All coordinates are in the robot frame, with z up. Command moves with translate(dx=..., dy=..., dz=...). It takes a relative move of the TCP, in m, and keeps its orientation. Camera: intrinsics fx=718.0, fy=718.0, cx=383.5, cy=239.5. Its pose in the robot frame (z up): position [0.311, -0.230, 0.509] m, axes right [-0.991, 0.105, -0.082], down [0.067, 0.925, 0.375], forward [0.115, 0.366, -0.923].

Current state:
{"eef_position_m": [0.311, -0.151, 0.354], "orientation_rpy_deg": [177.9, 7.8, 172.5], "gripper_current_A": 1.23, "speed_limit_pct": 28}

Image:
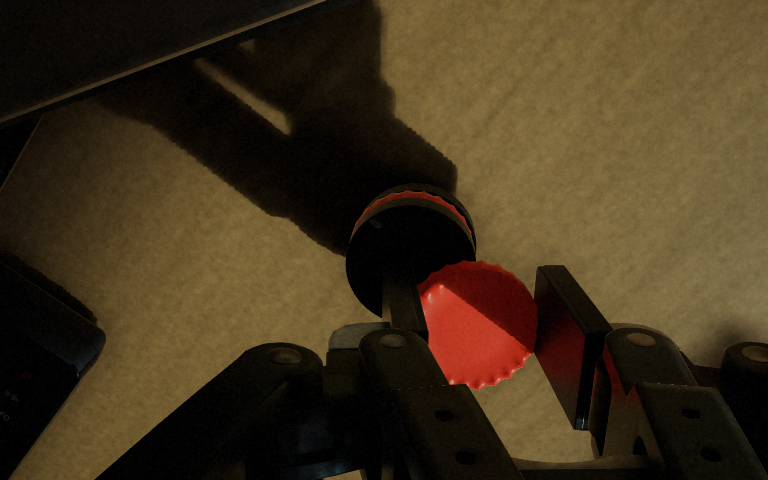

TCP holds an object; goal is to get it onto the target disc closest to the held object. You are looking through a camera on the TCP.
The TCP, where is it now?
[0.311, -0.151, 0.354]
